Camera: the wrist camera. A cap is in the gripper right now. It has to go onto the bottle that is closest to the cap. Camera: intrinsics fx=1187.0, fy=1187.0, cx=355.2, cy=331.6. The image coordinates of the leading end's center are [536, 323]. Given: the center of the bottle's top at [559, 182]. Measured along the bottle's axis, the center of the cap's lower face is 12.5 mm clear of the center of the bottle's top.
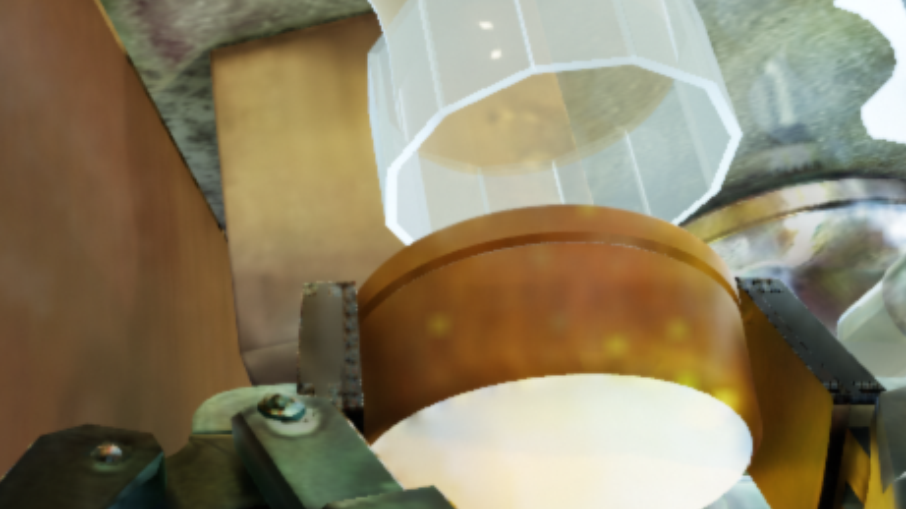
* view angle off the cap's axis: 55°
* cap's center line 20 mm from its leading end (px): [552, 449]

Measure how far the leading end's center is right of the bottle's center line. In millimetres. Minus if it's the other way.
-7.4

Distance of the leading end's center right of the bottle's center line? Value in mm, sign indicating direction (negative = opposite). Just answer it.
-7.4
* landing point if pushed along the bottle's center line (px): [519, 249]

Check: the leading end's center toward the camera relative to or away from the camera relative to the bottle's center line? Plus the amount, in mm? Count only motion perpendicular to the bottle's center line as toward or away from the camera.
away, 14.0 mm

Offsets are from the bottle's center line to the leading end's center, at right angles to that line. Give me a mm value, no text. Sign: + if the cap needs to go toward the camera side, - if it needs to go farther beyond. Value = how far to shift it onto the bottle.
14.0

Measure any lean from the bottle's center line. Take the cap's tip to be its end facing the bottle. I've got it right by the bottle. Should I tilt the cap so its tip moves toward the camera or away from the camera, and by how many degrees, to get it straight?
Tip toward the camera, 6°

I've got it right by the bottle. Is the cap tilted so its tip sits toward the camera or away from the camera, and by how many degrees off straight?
Tip away from the camera, 6°
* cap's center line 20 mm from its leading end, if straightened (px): [566, 454]

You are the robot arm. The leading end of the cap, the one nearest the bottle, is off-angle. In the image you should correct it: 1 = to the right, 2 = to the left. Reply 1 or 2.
2

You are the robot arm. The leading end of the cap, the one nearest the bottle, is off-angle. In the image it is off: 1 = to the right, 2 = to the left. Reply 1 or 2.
1
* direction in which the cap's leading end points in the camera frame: [-0.01, -0.82, 0.57]
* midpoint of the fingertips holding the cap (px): [530, 331]
